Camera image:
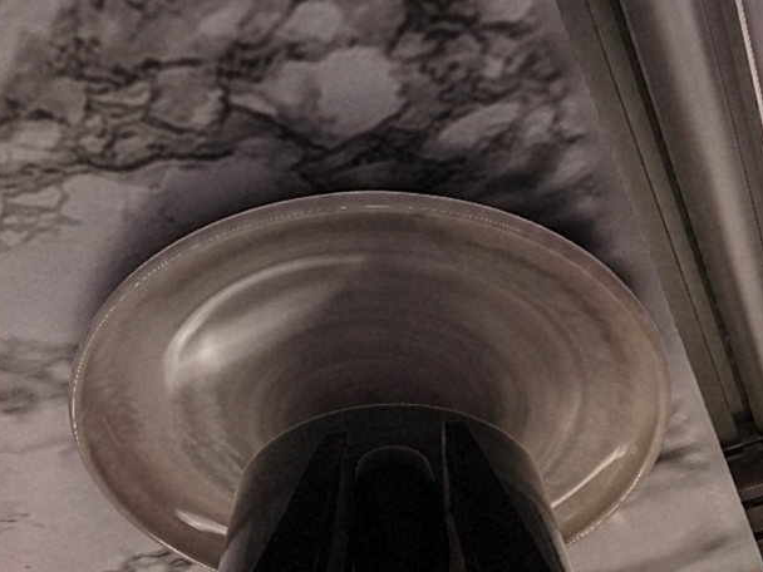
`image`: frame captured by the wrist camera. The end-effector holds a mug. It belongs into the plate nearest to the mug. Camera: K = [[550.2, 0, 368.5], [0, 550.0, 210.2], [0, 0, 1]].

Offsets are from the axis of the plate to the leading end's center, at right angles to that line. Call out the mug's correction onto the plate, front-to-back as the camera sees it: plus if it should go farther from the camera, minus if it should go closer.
-3.8 mm

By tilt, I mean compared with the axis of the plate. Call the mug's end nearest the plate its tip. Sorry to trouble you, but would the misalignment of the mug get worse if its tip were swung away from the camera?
No

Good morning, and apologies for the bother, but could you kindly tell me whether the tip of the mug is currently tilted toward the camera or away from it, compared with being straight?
Toward

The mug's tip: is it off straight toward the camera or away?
Toward, by 4°.

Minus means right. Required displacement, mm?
4.8 mm

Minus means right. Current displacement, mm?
-4.8 mm

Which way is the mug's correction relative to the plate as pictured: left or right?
Left
